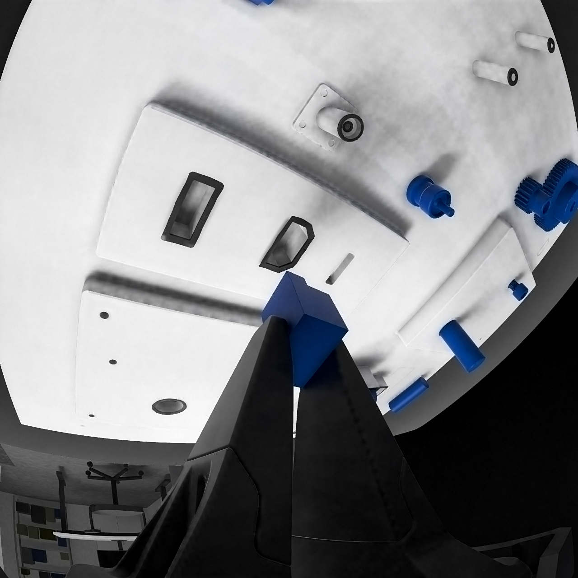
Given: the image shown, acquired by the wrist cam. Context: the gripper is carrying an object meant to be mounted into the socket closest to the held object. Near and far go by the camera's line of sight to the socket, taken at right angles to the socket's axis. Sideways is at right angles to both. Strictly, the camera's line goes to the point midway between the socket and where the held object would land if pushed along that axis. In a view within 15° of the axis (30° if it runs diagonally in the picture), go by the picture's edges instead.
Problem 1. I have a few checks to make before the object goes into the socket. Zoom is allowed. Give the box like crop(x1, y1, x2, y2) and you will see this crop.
crop(140, 180, 410, 450)
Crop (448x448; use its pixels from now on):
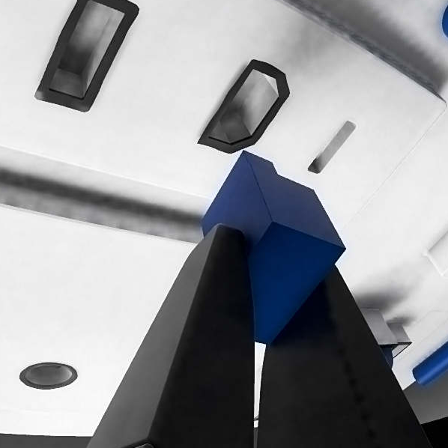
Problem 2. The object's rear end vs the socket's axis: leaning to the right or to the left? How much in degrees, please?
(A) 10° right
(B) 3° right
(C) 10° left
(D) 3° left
D
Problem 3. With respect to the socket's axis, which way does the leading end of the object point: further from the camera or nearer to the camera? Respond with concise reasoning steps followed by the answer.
Leading end at (240, 194)
20 mm back along its center line: (262, 264)
If it were straight, that would be at (280, 279)
The difference has a component of 17.5 px nearer to the camera
At about 3.51 px/mm, that's 17.5 / 3.51 = 5.0 mm
Its rear end leans asin(5.0 / 20) = 14° that way, so its leading end points further from the camera
Answer: Further
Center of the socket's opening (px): (248, 111)
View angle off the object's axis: 34°
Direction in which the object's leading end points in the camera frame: [-0.18, -0.50, 0.85]
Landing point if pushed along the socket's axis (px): (210, 128)
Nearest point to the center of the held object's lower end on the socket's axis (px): (284, 174)
